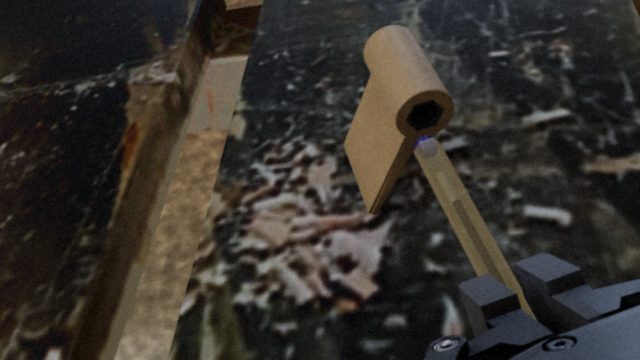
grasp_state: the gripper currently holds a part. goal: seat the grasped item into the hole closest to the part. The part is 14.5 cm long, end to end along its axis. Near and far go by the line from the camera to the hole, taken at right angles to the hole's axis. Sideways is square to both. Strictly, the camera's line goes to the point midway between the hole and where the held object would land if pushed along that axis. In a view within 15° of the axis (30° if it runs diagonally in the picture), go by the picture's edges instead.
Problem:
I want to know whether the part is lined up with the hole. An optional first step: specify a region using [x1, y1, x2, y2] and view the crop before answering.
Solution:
[340, 60, 500, 220]
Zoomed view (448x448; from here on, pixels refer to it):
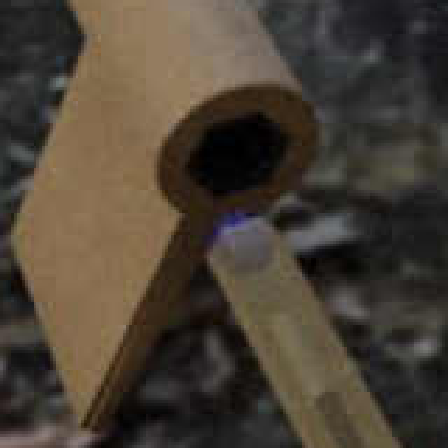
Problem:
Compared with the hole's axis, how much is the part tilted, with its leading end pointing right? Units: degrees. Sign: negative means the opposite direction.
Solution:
-1
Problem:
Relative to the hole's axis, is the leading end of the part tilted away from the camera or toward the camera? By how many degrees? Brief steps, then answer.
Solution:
If it were straight, the part would be seen about 46° from end-on
It's seen about 54° from end-on
Its tail end leans 54 - 46 = 8° away from the camera, so its leading end points toward the camera
Answer: Toward, 8 deg
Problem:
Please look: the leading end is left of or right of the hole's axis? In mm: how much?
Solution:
Left, 3.7 mm
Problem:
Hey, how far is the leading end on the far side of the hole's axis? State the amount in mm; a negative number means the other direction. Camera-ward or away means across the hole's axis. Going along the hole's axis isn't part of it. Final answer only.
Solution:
2.3
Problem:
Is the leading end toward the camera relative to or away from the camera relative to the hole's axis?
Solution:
Away
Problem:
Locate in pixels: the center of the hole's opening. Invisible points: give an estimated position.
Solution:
(238, 155)
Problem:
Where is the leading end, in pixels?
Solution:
(234, 229)
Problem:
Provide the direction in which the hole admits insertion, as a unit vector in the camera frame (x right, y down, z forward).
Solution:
[-0.21, -0.68, 0.70]
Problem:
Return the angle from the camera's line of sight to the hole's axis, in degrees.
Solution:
44 deg
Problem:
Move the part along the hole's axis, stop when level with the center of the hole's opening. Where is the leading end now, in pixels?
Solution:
(212, 186)
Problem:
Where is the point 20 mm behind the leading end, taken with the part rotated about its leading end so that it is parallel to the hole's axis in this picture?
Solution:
(305, 369)
